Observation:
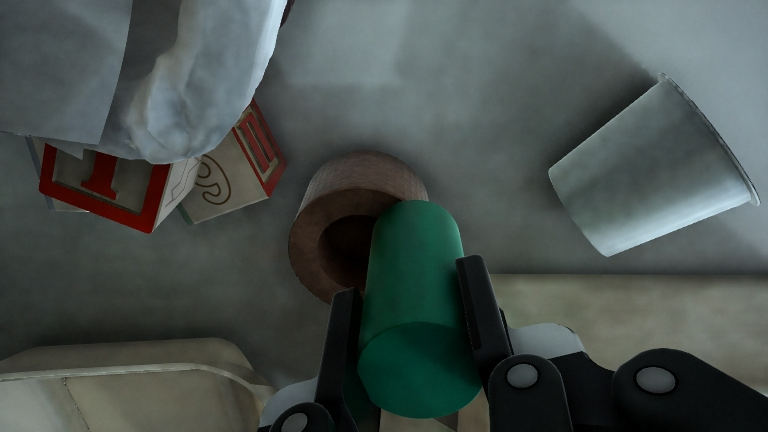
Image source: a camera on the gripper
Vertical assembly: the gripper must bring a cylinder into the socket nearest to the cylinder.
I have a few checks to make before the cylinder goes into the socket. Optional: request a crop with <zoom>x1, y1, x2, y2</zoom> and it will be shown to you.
<zoom>260, 122, 570, 432</zoom>
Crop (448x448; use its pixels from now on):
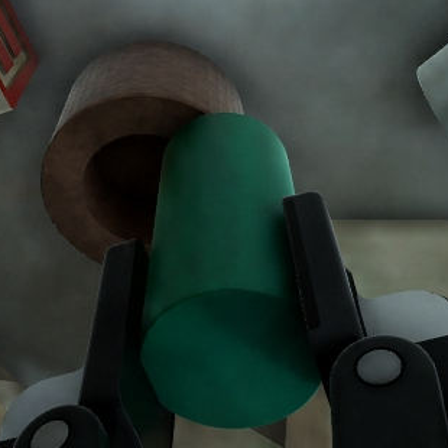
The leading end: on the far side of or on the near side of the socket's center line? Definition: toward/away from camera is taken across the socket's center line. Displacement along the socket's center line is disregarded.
near side
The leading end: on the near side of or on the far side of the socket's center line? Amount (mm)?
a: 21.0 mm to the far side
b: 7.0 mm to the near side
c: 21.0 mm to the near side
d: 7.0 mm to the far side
b
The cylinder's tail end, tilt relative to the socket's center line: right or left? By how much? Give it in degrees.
left, 0.5 deg
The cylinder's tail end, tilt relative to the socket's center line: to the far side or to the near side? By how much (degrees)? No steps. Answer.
0.0 deg
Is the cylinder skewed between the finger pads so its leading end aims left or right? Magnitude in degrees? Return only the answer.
right, 0.5 deg
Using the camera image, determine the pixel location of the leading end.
(225,168)
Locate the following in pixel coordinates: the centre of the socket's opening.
(146,191)
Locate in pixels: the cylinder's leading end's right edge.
(288,170)
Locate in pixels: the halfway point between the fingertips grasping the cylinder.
(226,258)
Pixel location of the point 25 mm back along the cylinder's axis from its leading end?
(228,231)
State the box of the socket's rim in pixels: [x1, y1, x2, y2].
[82, 133, 210, 243]
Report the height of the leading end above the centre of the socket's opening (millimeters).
0.4 mm
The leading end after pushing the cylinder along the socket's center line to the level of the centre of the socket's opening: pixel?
(225,167)
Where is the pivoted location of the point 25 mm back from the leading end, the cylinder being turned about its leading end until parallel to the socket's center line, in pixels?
(229,231)
